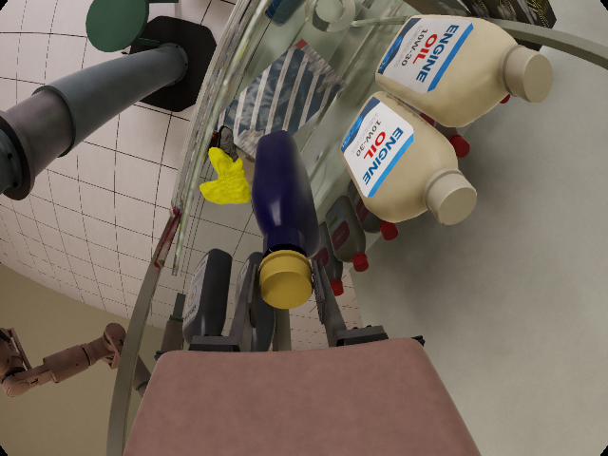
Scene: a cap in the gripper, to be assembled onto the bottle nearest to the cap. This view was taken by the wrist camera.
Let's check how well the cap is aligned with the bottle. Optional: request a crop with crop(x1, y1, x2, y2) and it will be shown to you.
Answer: crop(220, 220, 320, 320)
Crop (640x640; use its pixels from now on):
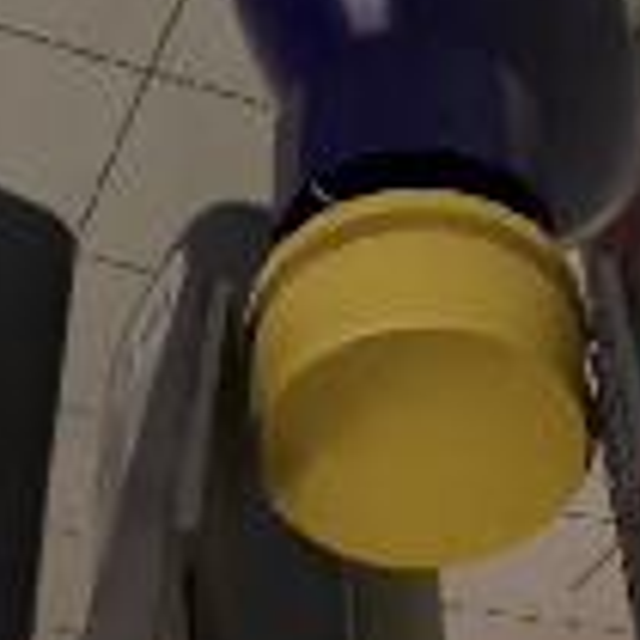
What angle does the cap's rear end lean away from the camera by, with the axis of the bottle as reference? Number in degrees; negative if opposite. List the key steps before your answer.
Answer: Leading end at x=417, y=332
20 mm back along its center line: x=422, y=430
If it were straight, that would be at x=424, y=456
The difference has a component of 21.9 px closer to the camera
At about 4.45 px/mm, that's 21.9 / 4.45 = 4.9 mm
Its rear end leans asin(4.9 / 20) = 14° that way, so its leading end points farther from the camera
Final answer: -14
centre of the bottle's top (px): x=413, y=246
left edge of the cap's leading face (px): x=246, y=339
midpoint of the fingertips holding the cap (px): x=418, y=346
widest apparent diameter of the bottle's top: 281 px
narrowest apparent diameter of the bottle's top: 182 px
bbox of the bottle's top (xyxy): [272, 149, 552, 333]
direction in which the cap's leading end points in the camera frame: [-0.09, -0.47, 0.88]
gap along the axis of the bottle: 15.0 mm
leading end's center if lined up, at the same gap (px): x=418, y=331
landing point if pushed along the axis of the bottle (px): x=412, y=247
